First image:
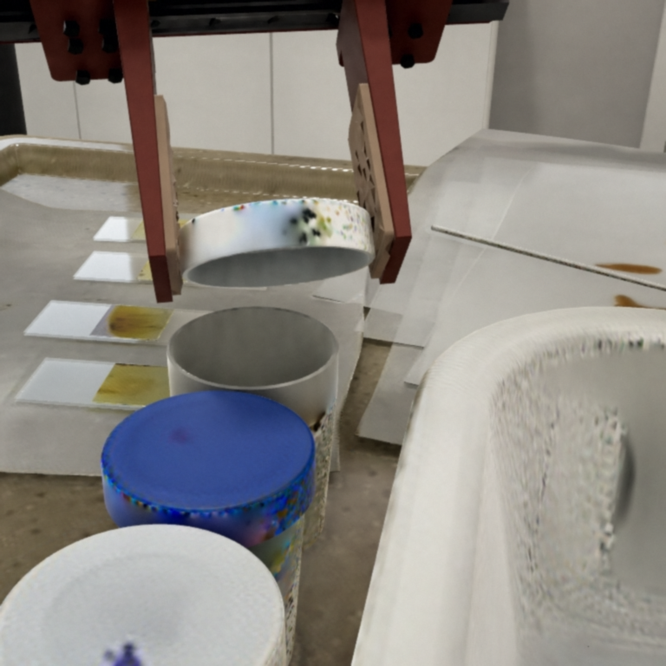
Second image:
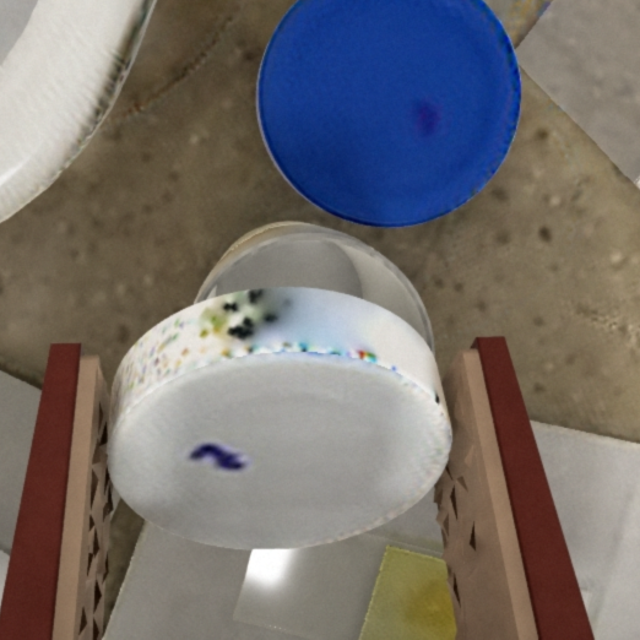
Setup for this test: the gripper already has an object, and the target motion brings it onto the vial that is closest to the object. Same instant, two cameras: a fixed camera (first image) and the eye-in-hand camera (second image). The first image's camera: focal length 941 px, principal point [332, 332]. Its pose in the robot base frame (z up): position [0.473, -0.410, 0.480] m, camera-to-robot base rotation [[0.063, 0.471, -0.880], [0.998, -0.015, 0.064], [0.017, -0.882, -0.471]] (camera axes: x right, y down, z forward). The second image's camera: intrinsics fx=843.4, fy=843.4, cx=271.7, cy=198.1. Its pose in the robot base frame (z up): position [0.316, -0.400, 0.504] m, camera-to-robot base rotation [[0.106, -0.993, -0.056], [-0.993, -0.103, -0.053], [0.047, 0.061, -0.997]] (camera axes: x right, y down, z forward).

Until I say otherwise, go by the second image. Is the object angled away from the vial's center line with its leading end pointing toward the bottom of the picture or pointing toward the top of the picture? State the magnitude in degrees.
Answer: 36 deg up
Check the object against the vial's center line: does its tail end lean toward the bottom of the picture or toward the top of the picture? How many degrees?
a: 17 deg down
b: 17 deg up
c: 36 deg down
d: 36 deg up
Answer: c
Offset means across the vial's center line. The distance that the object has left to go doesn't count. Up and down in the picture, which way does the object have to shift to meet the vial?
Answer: Up
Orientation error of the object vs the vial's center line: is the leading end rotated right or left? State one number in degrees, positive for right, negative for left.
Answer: -1
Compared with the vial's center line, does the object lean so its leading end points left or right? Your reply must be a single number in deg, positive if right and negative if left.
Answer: -1
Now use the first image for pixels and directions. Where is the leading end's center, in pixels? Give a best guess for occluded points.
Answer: [278, 268]
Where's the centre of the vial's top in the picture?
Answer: [253, 343]
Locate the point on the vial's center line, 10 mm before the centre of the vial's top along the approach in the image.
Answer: [252, 304]
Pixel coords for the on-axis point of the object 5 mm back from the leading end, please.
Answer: [276, 246]
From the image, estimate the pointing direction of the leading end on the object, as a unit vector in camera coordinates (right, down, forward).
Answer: [0.10, 0.99, -0.13]
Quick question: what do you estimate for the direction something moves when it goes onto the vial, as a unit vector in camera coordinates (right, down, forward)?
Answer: [-0.02, 0.88, 0.47]
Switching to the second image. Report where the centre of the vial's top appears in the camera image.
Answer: [309, 359]
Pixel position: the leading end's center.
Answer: [276, 399]
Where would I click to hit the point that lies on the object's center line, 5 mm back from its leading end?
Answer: [278, 431]
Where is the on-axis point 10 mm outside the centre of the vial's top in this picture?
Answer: [316, 377]
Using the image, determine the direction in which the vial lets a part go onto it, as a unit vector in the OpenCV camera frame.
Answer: [-0.05, -0.06, 1.00]
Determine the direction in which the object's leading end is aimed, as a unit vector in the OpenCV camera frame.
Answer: [-0.06, -0.64, 0.77]
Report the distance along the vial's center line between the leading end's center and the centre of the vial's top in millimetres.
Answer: 18 mm
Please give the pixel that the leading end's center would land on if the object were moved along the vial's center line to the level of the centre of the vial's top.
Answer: [270, 364]
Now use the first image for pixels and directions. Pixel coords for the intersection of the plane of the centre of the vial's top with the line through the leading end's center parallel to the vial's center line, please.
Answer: [279, 340]
